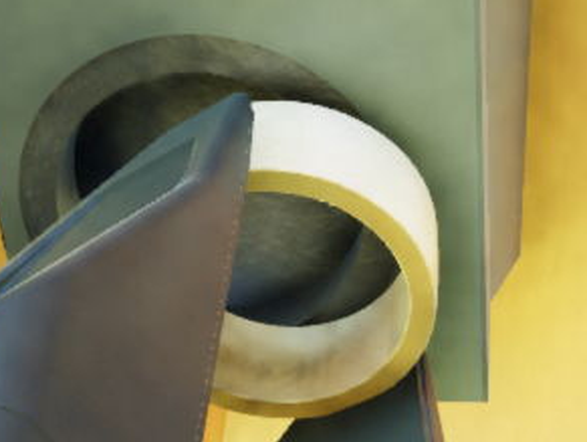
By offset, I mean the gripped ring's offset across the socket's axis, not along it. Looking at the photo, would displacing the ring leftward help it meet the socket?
Yes
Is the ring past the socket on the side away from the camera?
No
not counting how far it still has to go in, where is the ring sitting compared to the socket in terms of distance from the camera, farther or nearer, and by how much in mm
nearer, 3 mm
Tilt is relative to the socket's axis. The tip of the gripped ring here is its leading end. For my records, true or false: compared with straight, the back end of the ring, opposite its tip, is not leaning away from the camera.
False
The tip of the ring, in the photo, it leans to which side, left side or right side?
left
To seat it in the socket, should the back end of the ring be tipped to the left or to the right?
left
